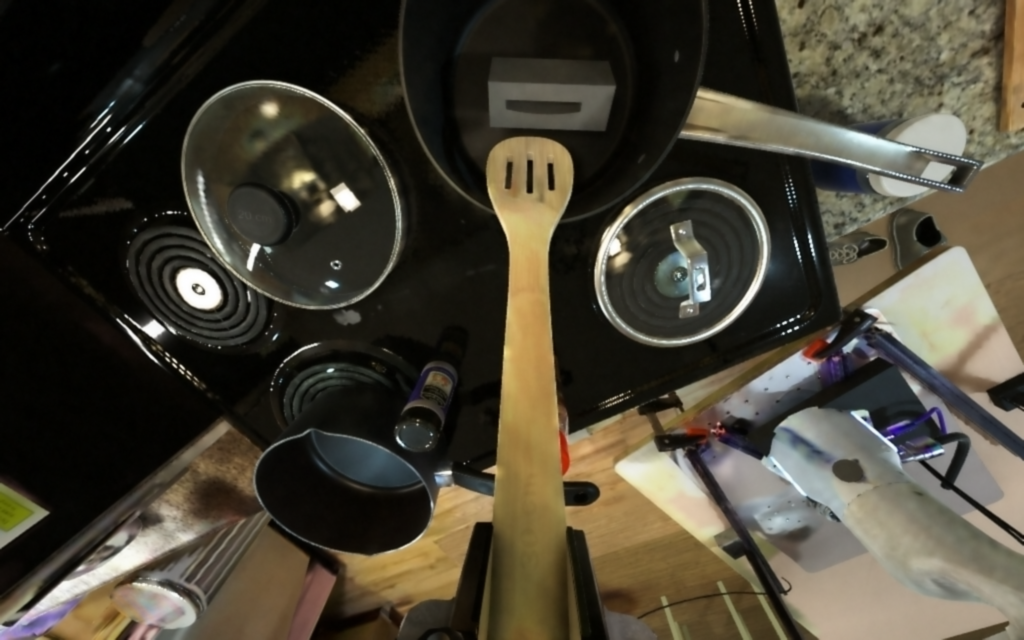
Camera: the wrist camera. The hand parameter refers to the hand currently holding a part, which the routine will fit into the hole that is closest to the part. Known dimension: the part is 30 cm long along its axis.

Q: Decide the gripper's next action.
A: Shift the part 9.5 mm to the right and 15.8 mm nearer to the camera. Then guide it straight in.
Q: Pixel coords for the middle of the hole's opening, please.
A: (543, 107)
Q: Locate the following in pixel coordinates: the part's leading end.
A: (530, 139)
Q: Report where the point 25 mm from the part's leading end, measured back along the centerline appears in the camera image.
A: (530, 158)
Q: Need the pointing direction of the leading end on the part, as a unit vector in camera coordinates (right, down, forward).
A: [0.04, -0.83, 0.56]
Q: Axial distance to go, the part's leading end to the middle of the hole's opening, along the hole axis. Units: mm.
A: 12.8 mm
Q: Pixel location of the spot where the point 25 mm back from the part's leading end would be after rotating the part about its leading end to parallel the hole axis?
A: (530, 158)
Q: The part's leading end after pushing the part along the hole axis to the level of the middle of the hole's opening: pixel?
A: (530, 130)
